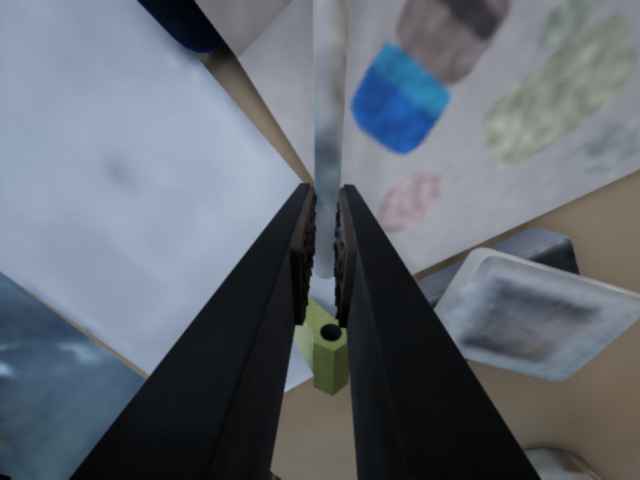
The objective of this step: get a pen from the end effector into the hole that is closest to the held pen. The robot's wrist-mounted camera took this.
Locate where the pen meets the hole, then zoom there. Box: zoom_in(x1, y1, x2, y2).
zoom_in(210, 170, 430, 390)
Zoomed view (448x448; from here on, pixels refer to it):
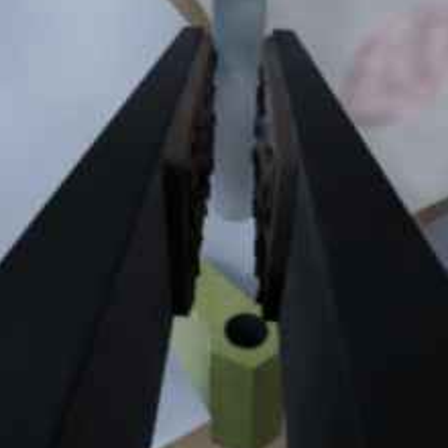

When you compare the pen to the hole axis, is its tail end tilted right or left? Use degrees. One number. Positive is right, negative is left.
0

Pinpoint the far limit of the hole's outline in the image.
[246, 313]

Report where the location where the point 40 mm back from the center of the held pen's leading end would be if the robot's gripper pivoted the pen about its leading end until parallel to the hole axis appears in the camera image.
[237, 33]

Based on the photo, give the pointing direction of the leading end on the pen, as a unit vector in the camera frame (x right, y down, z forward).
[-0.01, 0.92, 0.39]

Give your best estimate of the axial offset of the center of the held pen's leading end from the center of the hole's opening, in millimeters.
35 mm

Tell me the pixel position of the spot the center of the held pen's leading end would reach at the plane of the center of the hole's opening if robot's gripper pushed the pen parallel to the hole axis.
[233, 329]

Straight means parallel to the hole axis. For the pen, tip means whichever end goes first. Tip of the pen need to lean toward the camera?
Yes

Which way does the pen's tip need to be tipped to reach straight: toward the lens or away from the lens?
Toward the lens, by 2°.

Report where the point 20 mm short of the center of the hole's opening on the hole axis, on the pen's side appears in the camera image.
[248, 267]

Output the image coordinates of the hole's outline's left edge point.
[225, 329]

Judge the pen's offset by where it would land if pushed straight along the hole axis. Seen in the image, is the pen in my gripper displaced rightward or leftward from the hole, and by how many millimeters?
Leftward, 3 mm

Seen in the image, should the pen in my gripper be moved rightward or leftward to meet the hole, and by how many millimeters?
Rightward, 3 mm

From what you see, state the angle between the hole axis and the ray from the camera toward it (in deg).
43 deg

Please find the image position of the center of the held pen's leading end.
[235, 214]

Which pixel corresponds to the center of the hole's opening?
[246, 329]

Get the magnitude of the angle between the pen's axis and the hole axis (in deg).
2 deg
